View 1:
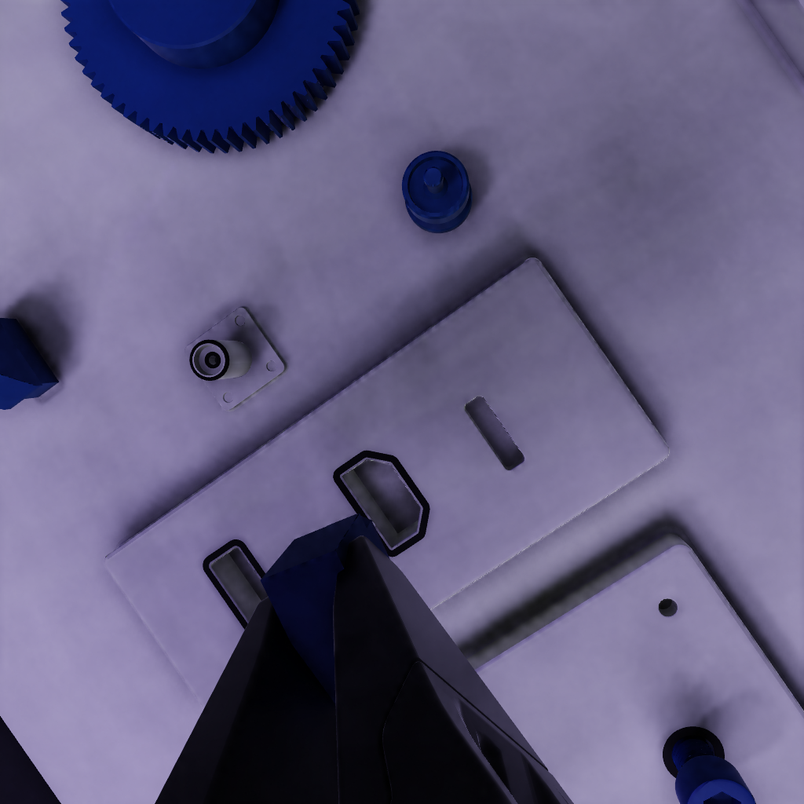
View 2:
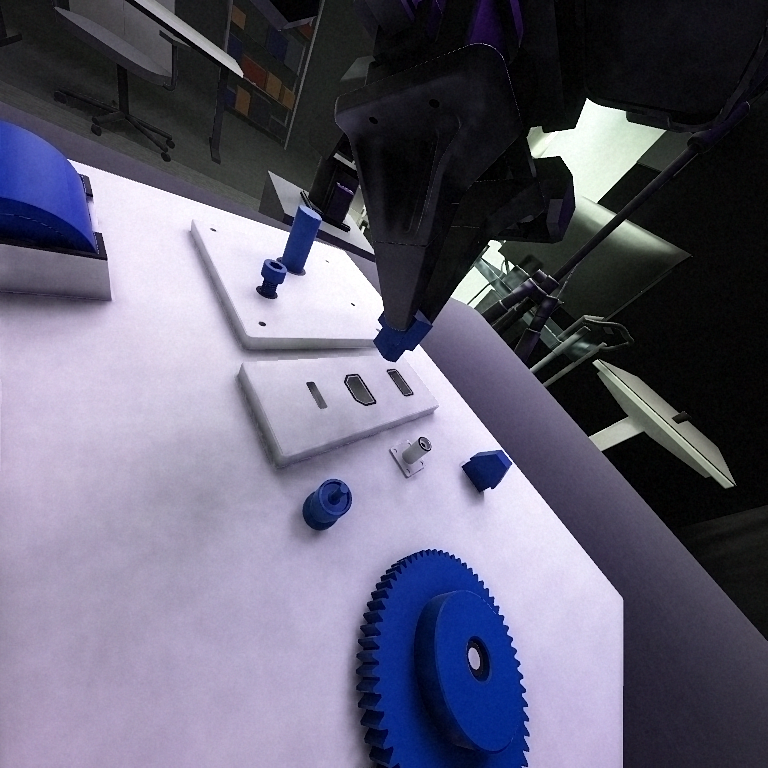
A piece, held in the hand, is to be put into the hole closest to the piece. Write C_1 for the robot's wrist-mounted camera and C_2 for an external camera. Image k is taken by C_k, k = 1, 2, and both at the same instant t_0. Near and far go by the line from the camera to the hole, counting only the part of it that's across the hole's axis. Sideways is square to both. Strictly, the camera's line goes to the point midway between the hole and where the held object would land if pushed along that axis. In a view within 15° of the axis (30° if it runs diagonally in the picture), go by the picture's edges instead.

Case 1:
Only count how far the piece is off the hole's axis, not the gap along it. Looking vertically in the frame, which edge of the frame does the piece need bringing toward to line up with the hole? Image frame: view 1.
The top edge
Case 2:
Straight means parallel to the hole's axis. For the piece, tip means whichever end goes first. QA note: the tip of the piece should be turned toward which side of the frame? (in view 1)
Left
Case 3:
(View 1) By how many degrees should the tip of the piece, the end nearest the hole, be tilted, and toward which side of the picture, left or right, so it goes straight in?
3° to the left
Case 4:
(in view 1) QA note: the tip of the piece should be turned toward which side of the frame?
Left
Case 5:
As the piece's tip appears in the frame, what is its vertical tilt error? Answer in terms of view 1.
Tip tilted up
